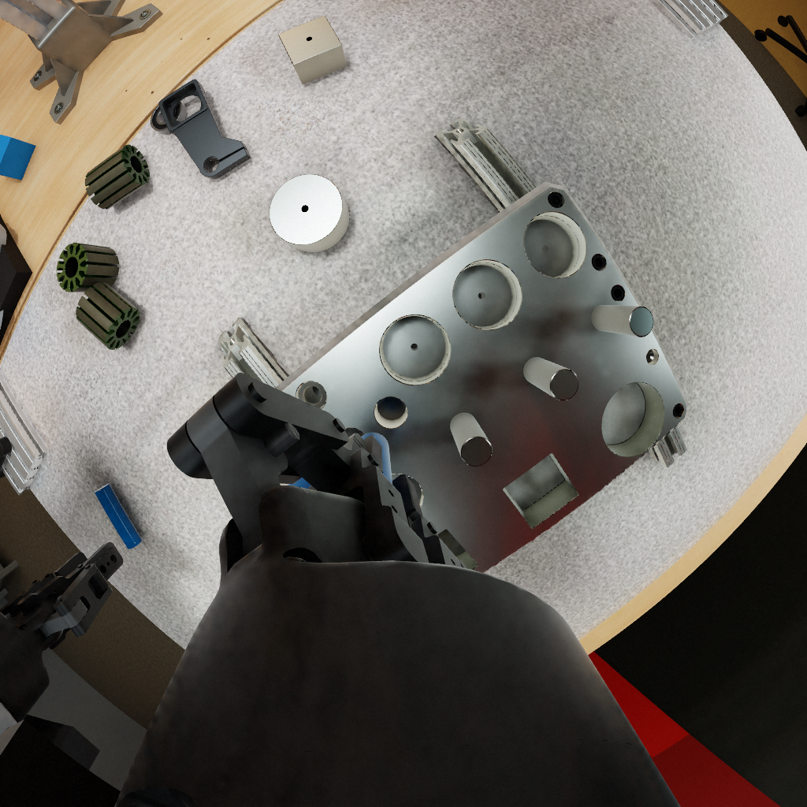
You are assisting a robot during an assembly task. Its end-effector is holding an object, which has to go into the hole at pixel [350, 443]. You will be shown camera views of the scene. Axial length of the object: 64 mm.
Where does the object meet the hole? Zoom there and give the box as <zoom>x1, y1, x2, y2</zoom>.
<zoom>320, 380, 440, 500</zoom>
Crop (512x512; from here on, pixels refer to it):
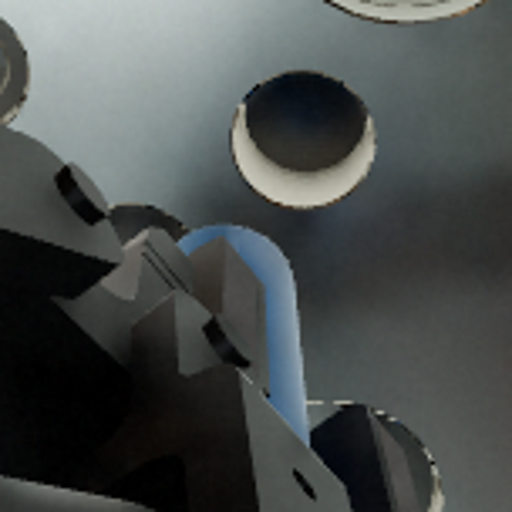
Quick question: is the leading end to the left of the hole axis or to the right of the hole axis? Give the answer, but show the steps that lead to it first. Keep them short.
Leading end at [224, 289], hole at [132, 270]
Gap along the axis ≈ 10.2 mm
Pushed straight in, it lands at [230, 264]
Its miss has a component of 91.8 px to the right
Scale that way ≈ 7.35 px/mm
Offset = 91.8 / 7.35 = 12.5 mm
Final answer: right
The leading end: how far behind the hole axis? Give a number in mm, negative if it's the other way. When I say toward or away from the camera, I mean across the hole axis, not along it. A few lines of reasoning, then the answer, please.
Leading end at [224, 289], hole at [132, 270]
Gap along the axis ≈ 10.2 mm
Pushed straight in, it lands at [230, 264]
Its miss has a component of 35.3 px toward the viewer
Scale that way ≈ 6.92 px/mm
Offset = 35.3 / 6.92 = 5.1 mm
Final answer: -5.1
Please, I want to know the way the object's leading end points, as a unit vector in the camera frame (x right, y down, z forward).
[-0.06, -0.22, 0.97]
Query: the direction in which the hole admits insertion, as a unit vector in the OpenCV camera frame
[0.00, -0.23, 0.97]
